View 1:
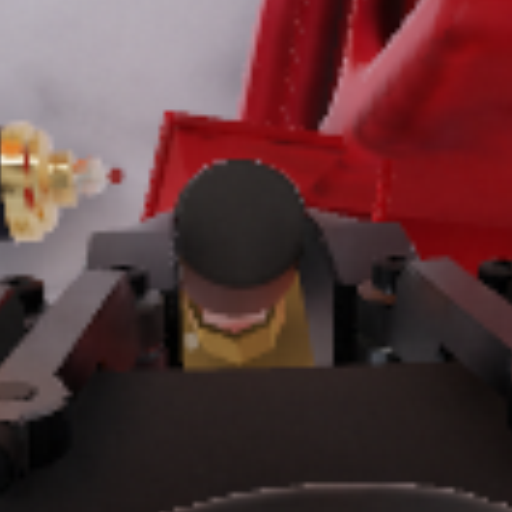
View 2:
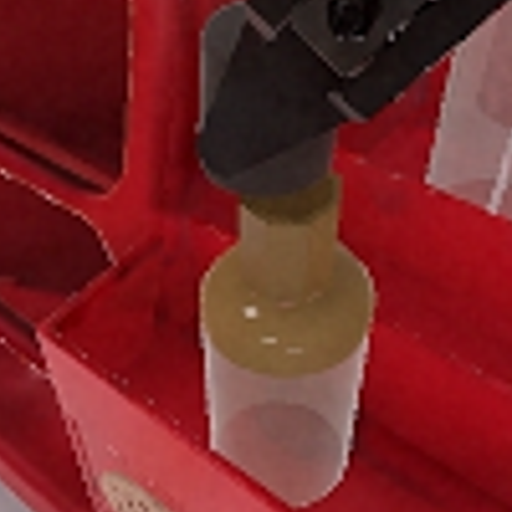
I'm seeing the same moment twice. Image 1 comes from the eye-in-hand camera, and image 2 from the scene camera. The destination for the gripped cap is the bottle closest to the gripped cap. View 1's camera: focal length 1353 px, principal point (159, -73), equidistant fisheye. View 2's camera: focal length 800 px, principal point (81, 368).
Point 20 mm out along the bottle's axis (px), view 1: (227, 261)
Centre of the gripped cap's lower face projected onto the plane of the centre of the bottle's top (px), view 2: (264, 179)
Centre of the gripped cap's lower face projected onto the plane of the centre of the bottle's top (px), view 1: (236, 264)
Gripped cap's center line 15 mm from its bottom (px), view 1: (238, 234)
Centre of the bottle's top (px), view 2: (290, 190)
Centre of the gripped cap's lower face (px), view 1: (235, 257)
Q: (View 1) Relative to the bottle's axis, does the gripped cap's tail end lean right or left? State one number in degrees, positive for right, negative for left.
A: 4
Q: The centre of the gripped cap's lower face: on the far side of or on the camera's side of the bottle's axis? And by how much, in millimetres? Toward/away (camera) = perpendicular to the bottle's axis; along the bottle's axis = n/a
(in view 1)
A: 5.1 mm to the far side
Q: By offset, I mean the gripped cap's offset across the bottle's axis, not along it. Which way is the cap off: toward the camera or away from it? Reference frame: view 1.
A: Away from the camera, 5.1 mm.
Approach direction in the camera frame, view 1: [0.09, 0.50, 0.86]
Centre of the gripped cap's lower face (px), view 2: (264, 158)
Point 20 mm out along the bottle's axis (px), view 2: (295, 87)
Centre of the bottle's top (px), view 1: (233, 293)
